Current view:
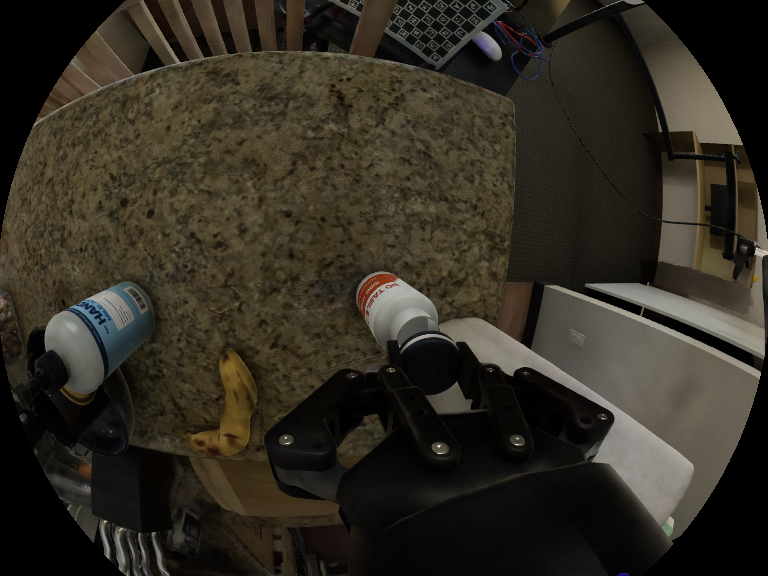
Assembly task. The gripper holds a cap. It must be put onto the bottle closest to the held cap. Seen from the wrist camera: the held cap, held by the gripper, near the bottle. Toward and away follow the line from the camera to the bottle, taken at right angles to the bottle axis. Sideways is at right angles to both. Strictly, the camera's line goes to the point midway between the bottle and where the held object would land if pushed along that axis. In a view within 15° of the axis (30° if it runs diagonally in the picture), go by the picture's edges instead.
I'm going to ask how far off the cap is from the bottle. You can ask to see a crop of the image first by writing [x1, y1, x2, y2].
[370, 300, 490, 420]
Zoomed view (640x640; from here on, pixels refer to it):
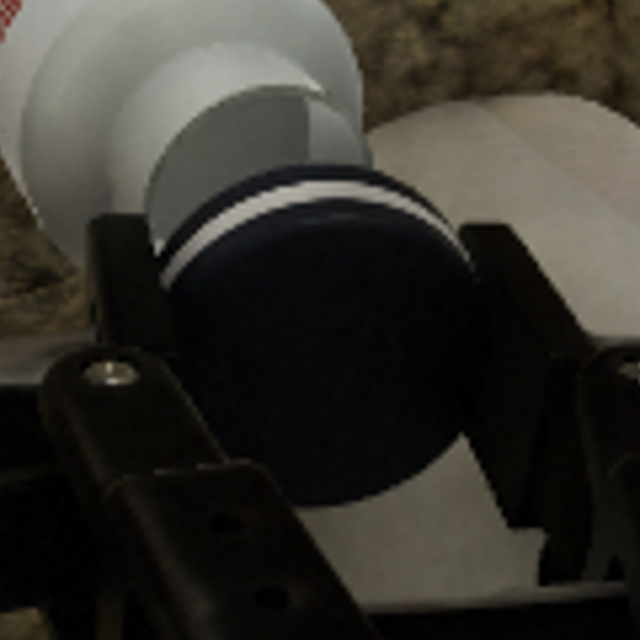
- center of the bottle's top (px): (261, 202)
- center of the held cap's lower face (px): (306, 311)
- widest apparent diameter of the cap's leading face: 332 px
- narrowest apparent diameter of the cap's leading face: 277 px
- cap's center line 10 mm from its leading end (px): (320, 355)
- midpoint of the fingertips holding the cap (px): (298, 291)
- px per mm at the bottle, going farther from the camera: 6.6
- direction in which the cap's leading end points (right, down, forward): [-0.01, -0.27, 0.96]
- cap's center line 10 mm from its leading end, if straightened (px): (342, 352)
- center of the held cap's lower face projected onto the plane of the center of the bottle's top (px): (263, 260)
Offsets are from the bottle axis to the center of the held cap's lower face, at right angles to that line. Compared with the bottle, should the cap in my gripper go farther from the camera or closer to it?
It should go closer to the camera.
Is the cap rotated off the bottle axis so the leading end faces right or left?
right
